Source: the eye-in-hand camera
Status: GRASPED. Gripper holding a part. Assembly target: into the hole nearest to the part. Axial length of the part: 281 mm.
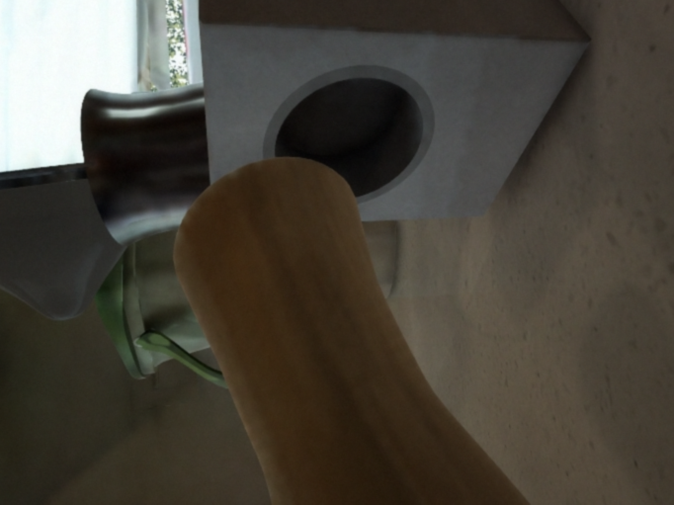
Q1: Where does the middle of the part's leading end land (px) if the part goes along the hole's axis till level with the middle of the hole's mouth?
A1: (253, 134)
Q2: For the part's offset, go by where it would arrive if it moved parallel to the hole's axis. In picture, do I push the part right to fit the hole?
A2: Yes
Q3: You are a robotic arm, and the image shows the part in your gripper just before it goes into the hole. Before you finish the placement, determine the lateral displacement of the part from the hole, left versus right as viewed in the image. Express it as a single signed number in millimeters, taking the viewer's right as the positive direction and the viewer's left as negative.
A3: -25.1 mm
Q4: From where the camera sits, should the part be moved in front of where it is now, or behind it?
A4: behind
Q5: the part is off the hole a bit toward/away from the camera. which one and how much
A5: toward, 10.7 mm
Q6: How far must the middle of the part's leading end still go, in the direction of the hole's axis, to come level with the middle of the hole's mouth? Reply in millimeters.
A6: 29.5 mm
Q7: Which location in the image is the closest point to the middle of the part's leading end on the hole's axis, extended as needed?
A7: (371, 230)
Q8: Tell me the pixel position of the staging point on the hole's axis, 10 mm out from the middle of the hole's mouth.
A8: (356, 172)
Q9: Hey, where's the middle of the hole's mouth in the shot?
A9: (349, 146)
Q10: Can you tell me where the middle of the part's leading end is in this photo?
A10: (262, 223)
